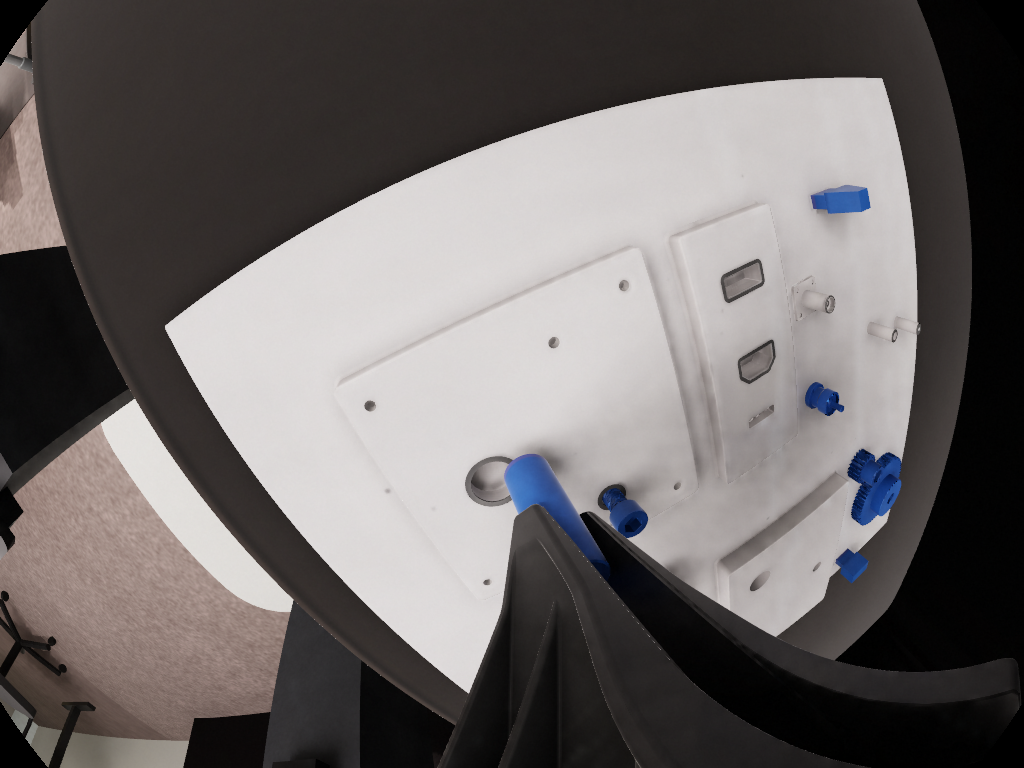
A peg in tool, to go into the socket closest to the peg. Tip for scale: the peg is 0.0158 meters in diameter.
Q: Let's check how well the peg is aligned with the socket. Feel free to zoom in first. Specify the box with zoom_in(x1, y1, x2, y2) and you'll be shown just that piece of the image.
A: zoom_in(420, 380, 590, 550)
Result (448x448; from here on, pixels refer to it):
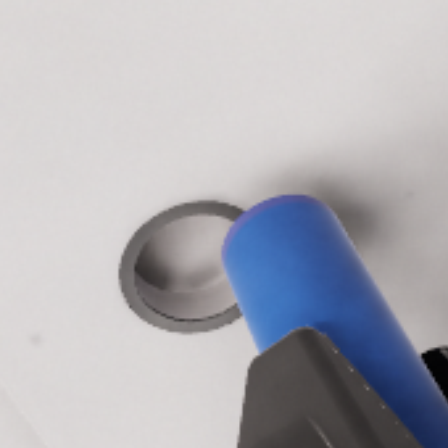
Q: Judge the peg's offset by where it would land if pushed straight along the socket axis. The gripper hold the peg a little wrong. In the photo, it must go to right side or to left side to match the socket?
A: Left side
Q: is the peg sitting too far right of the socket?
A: yes
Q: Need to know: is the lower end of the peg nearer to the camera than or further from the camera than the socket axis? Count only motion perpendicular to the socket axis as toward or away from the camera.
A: nearer
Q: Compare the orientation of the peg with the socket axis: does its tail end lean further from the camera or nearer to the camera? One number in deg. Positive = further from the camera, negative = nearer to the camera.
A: +5
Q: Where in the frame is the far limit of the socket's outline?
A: (218, 316)
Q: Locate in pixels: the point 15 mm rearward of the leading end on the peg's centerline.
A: (317, 316)
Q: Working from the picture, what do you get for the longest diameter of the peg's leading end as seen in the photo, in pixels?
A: 124 px
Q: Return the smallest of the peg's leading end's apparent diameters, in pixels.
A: 95 px
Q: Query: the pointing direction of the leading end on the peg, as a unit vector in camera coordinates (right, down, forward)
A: [-0.25, -0.39, 0.88]
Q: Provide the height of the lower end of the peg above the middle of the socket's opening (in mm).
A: 7 mm
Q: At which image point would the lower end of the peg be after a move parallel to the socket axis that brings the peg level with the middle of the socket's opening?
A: (267, 217)
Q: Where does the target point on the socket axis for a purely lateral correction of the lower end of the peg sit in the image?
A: (207, 299)
